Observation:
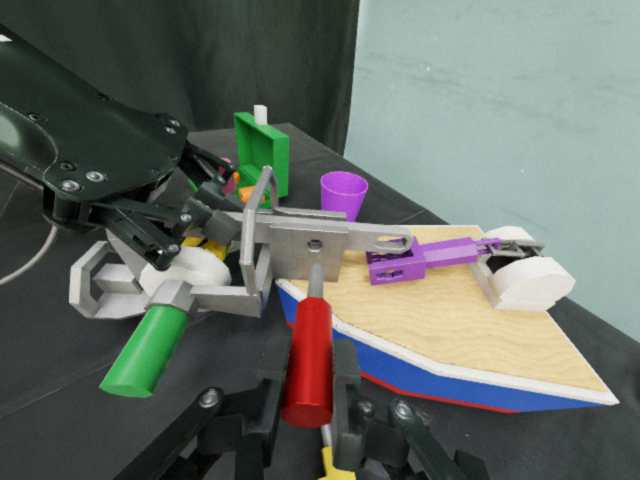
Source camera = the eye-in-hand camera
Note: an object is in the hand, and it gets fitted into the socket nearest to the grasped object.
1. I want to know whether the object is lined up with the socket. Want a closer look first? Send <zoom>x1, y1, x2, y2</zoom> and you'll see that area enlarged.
<zoom>270, 230, 380, 340</zoom>
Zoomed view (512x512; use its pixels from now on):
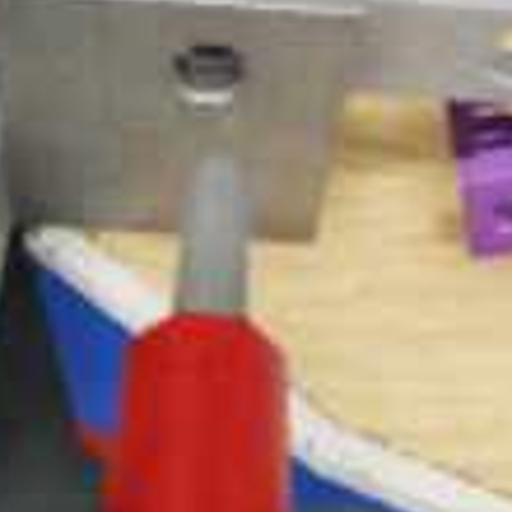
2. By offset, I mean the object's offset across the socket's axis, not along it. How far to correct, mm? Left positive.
1.9 mm
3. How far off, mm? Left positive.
-1.9 mm
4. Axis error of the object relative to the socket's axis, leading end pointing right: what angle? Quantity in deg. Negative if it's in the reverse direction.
1.2
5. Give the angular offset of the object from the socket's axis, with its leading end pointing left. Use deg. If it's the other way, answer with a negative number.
-1.2
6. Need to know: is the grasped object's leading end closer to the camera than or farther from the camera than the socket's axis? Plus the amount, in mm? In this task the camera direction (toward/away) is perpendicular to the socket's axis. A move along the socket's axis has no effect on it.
Closer, 0.2 mm
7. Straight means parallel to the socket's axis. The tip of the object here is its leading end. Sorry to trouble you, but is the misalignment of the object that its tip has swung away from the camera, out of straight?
Yes
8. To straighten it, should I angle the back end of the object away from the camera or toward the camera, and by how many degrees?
Away from the camera, 11.9 degrees
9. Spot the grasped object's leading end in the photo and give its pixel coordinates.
(219, 167)
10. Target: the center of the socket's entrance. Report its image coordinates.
(210, 73)
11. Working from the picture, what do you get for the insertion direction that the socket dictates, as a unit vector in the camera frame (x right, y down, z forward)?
[0.02, -0.68, 0.73]
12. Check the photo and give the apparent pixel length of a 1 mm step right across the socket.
7.1
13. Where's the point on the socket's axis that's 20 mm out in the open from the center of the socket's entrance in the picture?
(204, 183)
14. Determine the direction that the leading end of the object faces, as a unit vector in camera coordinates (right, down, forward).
[0.03, -0.51, 0.86]
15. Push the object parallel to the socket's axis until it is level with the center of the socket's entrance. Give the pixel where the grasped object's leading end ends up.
(223, 73)
